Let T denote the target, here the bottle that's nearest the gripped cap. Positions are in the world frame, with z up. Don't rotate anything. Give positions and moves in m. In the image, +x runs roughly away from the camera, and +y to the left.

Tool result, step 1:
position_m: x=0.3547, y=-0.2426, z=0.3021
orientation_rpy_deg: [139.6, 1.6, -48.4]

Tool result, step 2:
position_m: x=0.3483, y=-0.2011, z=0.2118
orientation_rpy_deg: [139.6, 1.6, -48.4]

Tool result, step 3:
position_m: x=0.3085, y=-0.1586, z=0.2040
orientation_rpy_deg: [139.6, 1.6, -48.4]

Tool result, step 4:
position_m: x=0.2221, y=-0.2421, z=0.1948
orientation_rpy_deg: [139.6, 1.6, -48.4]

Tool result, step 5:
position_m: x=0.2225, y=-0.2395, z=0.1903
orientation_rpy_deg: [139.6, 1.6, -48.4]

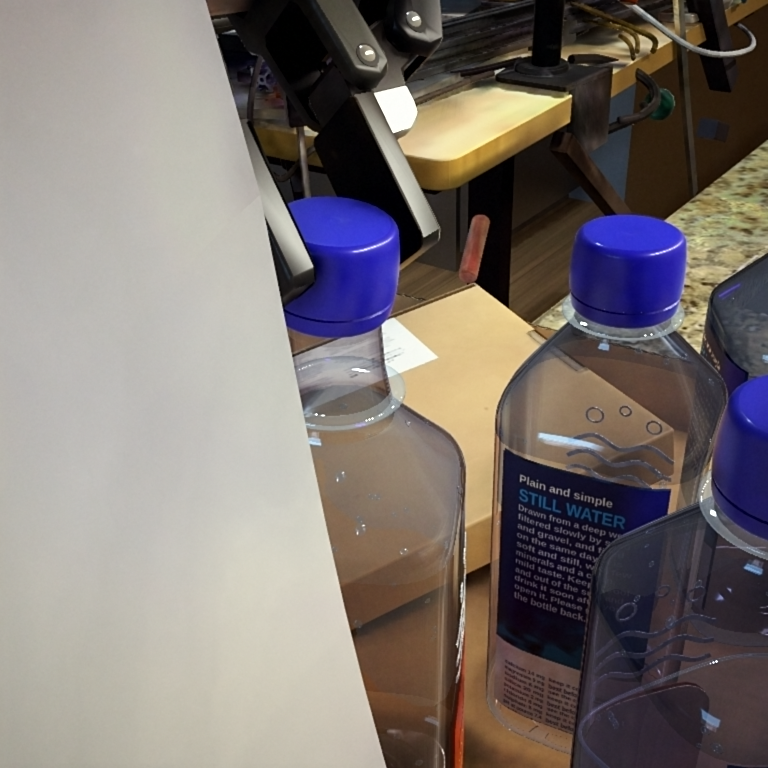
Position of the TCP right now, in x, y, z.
x=0.2225, y=-0.2395, z=0.1903

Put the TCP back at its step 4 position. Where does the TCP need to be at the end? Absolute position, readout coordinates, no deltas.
x=0.2221, y=-0.2421, z=0.1948
